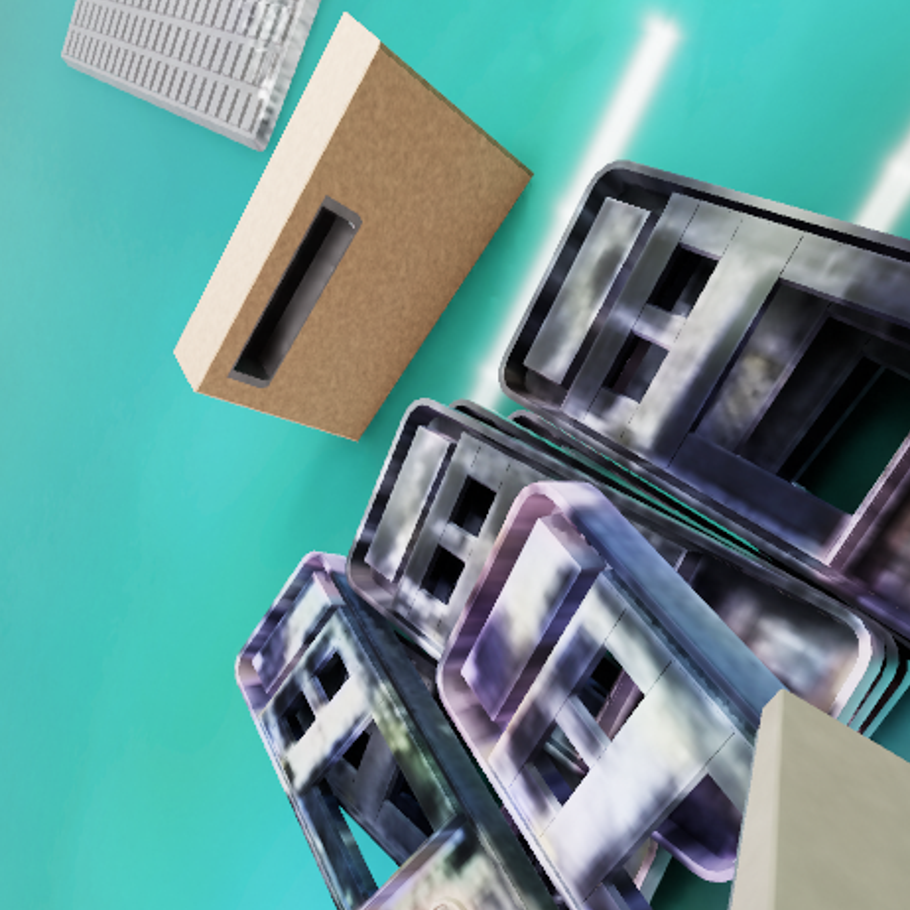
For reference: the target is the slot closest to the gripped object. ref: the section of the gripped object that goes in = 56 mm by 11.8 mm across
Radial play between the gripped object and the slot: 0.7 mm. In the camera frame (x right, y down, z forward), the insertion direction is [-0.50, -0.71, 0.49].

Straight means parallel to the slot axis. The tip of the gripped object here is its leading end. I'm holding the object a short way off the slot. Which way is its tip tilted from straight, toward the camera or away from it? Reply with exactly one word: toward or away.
away
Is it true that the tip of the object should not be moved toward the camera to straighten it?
No
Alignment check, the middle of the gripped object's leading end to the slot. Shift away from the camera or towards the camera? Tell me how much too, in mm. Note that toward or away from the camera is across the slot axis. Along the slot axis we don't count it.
away, 21.9 mm
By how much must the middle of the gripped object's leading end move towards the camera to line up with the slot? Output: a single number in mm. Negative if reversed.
-21.9
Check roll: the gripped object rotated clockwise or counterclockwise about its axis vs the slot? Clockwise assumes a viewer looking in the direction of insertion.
counterclockwise
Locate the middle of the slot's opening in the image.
(293, 300)
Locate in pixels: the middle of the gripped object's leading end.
(498, 582)
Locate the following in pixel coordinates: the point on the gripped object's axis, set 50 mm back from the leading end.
(656, 792)
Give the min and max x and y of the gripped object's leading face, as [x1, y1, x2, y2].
[433, 478, 574, 671]
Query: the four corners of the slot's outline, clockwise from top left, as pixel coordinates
(322, 205), (357, 226), (268, 382), (233, 369)
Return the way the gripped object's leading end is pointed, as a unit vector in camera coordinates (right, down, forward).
[-0.50, -0.68, 0.53]
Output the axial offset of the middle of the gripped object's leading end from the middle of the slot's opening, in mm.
136.2 mm
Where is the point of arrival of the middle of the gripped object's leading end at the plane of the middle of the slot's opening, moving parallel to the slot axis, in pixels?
(254, 242)
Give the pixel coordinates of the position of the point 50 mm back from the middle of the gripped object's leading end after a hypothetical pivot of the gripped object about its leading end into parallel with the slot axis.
(654, 798)
